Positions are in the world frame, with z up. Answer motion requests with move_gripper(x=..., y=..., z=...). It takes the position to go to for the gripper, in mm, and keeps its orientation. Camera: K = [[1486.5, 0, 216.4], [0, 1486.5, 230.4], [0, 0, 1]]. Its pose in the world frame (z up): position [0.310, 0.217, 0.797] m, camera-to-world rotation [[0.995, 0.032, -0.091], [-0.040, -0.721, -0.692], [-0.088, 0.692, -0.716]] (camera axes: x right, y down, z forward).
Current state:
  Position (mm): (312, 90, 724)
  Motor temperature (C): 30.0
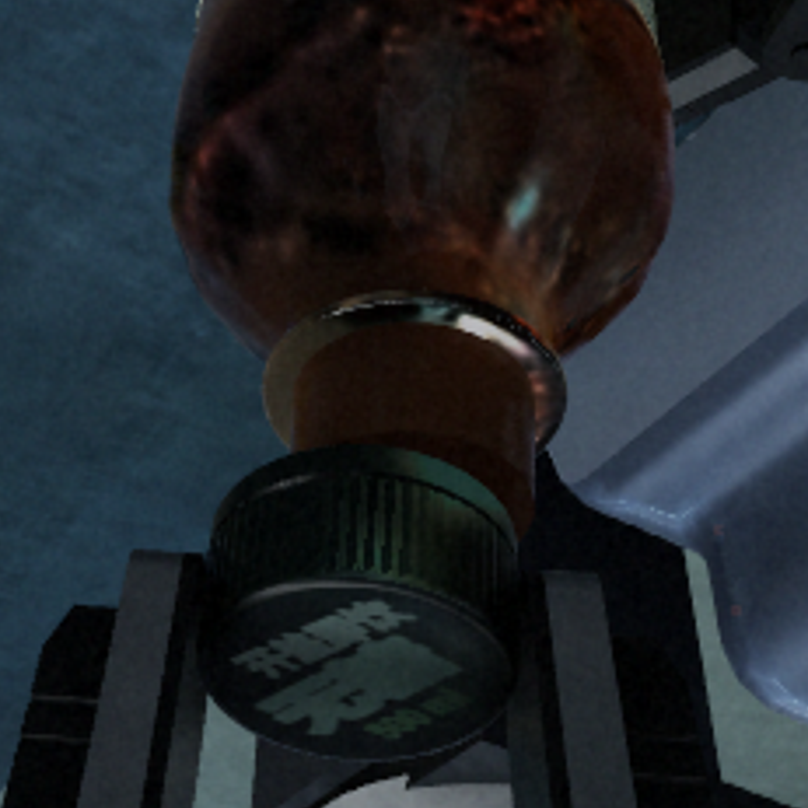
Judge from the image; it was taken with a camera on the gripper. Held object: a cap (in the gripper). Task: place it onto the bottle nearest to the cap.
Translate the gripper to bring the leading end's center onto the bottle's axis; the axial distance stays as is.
move_gripper(x=317, y=92, z=724)

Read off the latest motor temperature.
30.0 C
